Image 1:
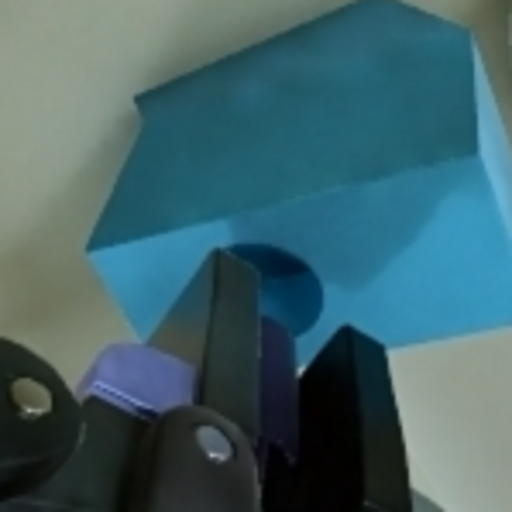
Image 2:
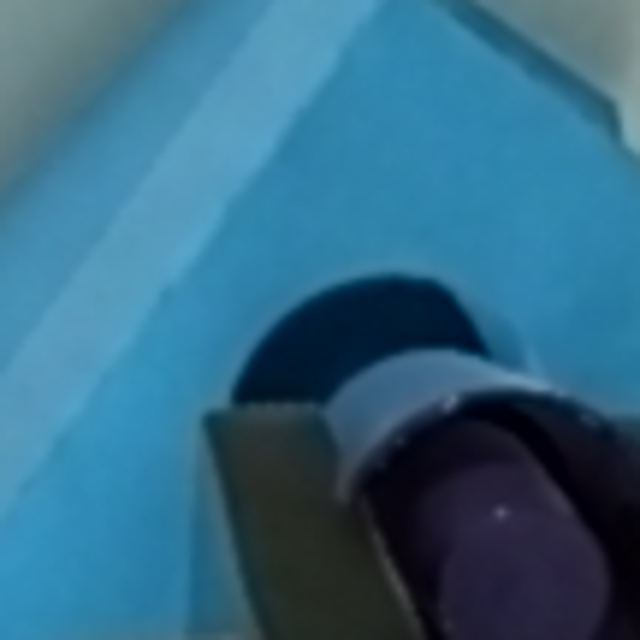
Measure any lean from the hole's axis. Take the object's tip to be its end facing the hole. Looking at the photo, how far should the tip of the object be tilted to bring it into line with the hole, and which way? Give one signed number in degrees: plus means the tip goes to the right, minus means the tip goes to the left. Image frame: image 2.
-2.0°
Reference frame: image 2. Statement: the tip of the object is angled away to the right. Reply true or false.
true
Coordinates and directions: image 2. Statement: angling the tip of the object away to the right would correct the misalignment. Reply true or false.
false
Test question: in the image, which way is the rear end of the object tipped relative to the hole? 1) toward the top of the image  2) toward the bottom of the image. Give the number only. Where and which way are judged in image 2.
2
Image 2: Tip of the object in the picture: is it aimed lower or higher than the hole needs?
higher
